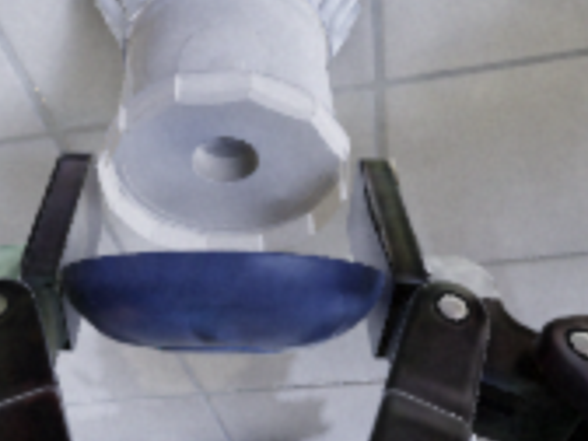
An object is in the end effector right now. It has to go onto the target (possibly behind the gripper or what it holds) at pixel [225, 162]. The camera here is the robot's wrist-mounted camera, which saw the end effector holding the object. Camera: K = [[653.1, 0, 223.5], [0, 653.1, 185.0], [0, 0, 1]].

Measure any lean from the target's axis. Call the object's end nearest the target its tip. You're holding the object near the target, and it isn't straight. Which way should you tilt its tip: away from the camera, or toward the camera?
away
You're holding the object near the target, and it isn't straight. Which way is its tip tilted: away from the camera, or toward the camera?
toward
